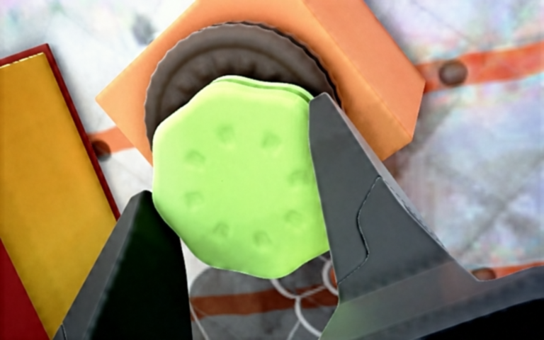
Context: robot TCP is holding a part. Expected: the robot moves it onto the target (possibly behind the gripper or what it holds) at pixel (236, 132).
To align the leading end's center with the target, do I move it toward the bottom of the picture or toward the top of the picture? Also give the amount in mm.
8.5 mm up
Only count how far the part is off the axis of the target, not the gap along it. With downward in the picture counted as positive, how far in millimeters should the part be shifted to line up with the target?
-8.5 mm
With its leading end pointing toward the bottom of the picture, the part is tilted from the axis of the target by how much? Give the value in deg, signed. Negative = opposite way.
0
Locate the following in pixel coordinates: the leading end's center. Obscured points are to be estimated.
(256, 172)
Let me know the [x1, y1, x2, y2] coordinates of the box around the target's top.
[143, 29, 336, 223]
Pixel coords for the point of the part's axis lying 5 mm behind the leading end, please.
(250, 181)
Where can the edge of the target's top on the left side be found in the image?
(142, 123)
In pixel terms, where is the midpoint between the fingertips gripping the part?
(231, 163)
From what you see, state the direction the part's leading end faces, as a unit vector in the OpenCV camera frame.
[0.24, -0.37, 0.90]
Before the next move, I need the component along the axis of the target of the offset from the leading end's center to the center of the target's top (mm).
2.3
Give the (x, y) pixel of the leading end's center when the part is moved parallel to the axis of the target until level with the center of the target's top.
(259, 169)
